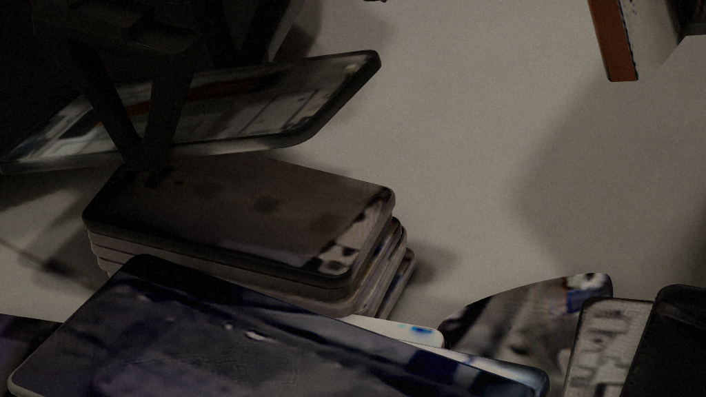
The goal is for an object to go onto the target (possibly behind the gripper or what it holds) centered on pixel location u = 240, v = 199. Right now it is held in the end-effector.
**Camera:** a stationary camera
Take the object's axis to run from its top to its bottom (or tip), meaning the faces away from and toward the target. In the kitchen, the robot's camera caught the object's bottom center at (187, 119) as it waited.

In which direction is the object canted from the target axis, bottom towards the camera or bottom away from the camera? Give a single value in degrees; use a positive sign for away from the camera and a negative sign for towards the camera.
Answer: -10

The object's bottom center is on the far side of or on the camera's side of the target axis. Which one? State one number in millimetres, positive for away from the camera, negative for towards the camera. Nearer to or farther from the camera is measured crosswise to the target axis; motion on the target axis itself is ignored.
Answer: 10.3

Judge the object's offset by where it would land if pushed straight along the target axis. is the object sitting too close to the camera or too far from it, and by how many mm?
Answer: too far from the camera, 10.3 mm

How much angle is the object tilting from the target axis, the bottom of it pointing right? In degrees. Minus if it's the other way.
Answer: 14
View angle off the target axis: 58°
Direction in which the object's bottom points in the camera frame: [0.32, 0.87, 0.38]

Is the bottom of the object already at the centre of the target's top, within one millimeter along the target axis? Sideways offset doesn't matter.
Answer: No
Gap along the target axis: 36.4 mm
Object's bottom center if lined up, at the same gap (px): (232, 126)
